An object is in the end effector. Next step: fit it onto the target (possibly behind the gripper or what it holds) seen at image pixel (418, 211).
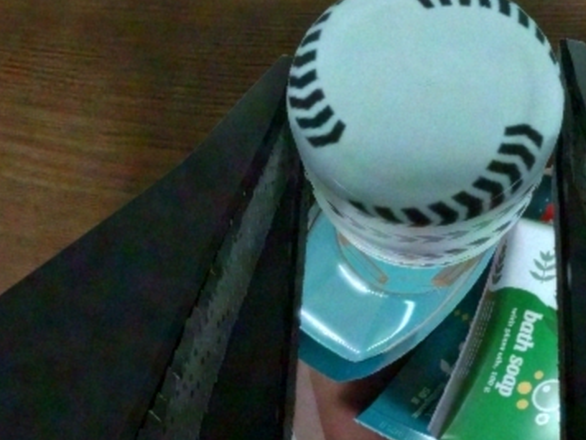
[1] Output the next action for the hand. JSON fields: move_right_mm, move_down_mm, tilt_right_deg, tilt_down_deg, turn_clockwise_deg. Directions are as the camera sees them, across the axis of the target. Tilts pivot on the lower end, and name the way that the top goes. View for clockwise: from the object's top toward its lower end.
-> {"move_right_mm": -0.1, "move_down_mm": 6.4, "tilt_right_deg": 4, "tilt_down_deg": 6, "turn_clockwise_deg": 0}

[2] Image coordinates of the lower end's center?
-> (422, 167)

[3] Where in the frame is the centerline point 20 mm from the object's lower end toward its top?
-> (423, 125)

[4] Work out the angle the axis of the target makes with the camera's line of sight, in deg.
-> 7

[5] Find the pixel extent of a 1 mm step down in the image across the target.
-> 6.0

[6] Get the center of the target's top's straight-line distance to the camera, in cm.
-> 11.3 cm

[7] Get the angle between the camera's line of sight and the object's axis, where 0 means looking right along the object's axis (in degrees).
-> 16

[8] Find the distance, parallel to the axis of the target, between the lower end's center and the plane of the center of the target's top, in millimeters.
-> Hard to tell from nearly end-on: probably 0 to 11 mm. A look from the side would help.

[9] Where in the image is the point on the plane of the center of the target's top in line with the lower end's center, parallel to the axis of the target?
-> (419, 173)

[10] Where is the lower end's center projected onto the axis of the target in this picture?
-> (421, 207)
